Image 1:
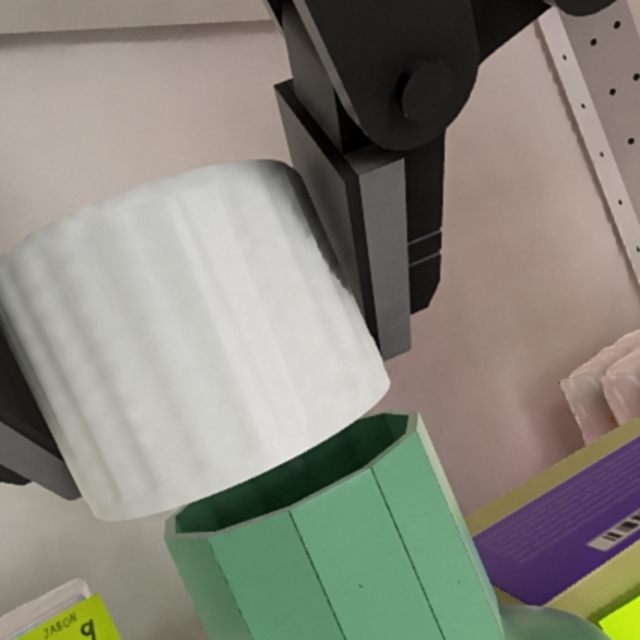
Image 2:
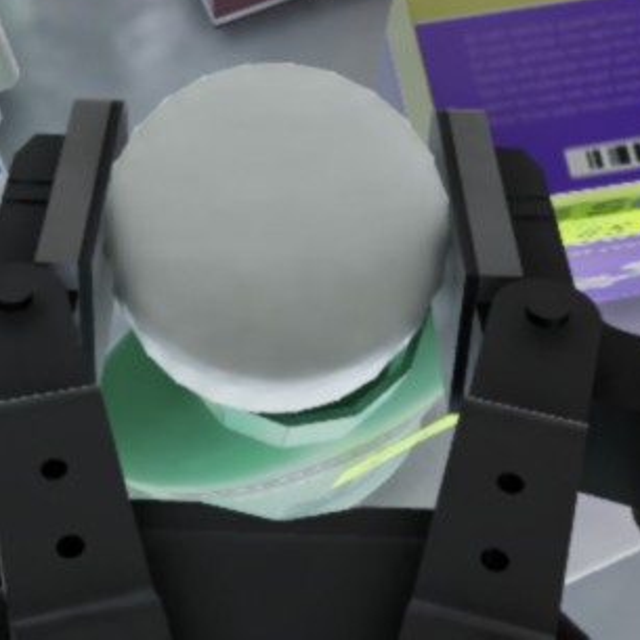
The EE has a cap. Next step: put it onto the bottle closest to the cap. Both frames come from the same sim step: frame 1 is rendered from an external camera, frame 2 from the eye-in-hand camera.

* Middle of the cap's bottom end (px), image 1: x=247, y=438
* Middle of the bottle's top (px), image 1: x=292, y=466
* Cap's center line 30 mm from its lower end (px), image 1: x=157, y=238
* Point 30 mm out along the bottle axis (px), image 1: x=204, y=262
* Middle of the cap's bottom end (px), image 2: x=271, y=263
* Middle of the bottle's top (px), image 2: x=300, y=294
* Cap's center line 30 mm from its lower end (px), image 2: x=278, y=228
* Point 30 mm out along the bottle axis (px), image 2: x=312, y=247
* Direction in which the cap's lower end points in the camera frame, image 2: [-0.01, 0.29, 0.96]
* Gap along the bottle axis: 5.5 mm
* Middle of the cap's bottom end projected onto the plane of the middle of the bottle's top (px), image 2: x=269, y=271
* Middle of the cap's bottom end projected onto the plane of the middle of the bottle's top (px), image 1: x=263, y=473

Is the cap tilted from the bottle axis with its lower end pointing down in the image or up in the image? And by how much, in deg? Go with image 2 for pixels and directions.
Up, 4 deg

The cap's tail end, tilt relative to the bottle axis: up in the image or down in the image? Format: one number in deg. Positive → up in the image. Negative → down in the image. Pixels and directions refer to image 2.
-4

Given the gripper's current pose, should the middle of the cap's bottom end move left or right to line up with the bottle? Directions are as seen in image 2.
Right

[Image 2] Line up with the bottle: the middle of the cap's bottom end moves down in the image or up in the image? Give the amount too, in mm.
Down, 3.3 mm

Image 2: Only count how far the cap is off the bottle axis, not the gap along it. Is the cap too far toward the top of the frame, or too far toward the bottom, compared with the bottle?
Too far toward the top

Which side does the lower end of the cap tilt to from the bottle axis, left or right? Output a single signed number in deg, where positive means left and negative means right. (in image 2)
0

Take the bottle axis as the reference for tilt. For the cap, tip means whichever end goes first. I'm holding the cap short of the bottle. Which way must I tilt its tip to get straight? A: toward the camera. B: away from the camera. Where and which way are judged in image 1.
A
